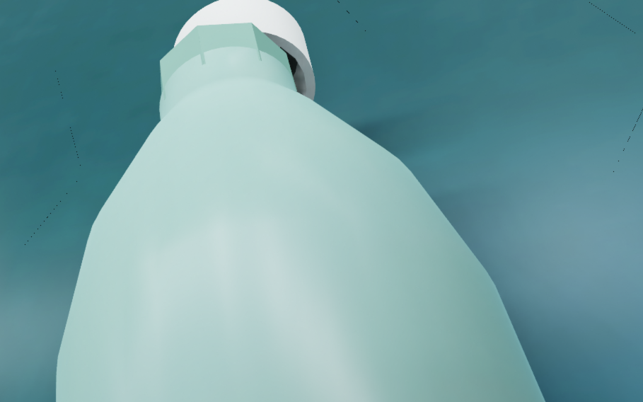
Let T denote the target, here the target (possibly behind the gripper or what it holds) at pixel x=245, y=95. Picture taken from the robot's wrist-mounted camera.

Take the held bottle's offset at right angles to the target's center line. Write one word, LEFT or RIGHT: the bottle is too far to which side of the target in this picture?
LEFT
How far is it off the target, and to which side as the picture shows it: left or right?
4.0 mm to the left
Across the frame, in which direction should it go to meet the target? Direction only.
right
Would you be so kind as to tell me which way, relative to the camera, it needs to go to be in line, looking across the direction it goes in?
Away from the camera
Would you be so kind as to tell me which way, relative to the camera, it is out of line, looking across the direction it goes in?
Toward the camera
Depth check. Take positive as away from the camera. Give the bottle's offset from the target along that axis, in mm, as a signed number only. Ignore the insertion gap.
-15.0
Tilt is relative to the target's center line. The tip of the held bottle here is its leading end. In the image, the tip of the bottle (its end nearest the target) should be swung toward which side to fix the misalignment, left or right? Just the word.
right
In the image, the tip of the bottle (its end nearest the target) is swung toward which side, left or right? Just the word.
left
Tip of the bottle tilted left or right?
Left
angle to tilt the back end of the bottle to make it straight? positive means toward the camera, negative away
+4°
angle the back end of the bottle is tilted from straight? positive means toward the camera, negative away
-4°
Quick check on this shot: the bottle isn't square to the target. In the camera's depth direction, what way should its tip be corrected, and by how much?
Away from the camera, 4°
